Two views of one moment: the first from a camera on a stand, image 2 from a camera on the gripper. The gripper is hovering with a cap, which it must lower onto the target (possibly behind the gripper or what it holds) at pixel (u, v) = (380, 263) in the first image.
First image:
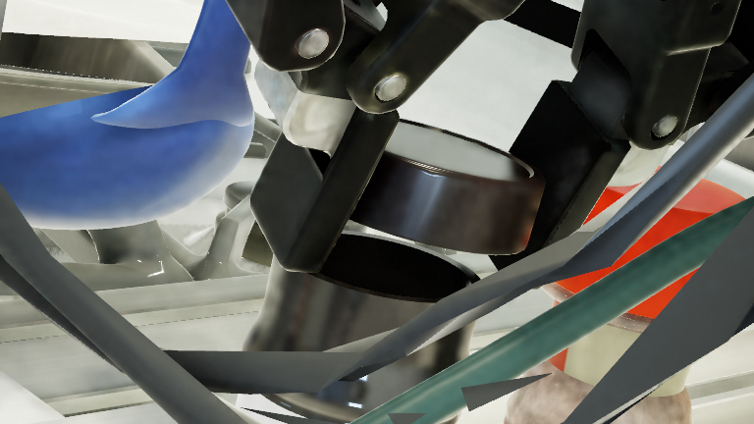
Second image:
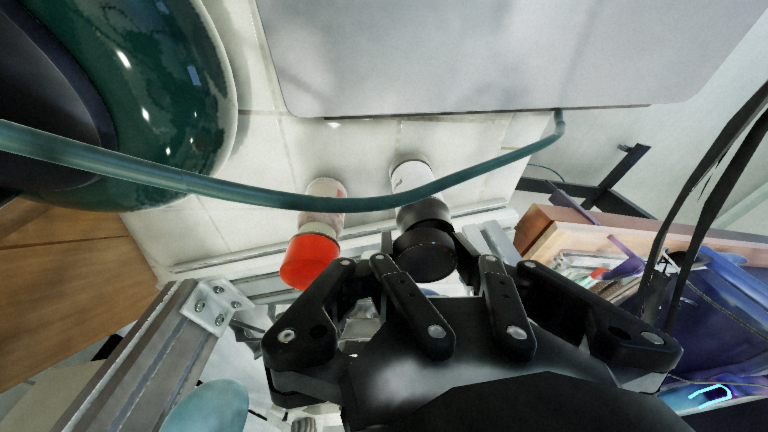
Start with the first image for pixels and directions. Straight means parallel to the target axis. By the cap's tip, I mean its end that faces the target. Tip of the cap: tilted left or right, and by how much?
Left by 4°
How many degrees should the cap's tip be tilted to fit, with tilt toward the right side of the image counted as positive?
4°
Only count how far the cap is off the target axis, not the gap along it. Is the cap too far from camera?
Yes
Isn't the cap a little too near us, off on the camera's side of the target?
No
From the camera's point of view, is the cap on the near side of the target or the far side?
The far side.
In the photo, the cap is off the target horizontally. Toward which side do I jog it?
The left side
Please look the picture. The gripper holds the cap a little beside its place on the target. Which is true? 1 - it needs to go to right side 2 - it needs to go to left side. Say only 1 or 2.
2
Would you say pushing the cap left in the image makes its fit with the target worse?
No
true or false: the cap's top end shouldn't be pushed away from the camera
true
